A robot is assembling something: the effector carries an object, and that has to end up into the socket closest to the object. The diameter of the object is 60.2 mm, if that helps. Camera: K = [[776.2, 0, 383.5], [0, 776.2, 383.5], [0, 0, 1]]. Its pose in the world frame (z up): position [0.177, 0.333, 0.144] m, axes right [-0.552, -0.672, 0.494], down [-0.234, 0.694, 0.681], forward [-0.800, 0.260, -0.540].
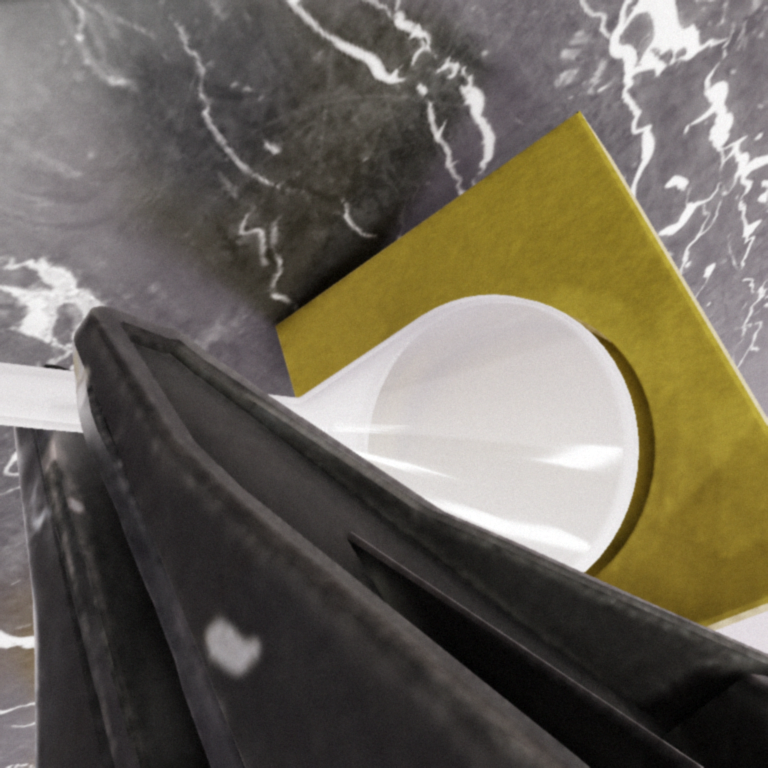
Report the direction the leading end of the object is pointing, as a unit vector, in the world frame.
[-0.99, -0.10, -0.07]

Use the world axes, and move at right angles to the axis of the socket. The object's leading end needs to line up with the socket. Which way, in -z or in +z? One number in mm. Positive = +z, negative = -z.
0.5

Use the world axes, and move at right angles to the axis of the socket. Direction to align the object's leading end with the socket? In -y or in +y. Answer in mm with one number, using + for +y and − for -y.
-0.5

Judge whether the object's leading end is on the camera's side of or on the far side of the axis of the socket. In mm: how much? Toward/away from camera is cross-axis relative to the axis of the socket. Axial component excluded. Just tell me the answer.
far side, 0.7 mm

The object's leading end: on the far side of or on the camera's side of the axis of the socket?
far side

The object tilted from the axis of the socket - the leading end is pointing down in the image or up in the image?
up

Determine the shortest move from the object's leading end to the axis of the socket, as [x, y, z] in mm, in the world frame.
[0.0, -0.5, 0.5]

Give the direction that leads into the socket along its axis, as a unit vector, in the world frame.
[-1.00, 0.00, 0.00]

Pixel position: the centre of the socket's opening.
(499, 450)

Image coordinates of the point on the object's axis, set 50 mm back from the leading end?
(324, 429)

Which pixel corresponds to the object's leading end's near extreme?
(631, 502)

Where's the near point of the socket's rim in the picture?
(644, 506)

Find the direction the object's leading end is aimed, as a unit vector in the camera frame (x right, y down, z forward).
[0.58, 0.12, 0.81]

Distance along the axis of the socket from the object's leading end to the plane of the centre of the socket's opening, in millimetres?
4.3 mm

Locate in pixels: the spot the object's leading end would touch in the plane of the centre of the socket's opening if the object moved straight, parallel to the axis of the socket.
(496, 450)

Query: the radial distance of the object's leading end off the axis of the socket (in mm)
0.7 mm
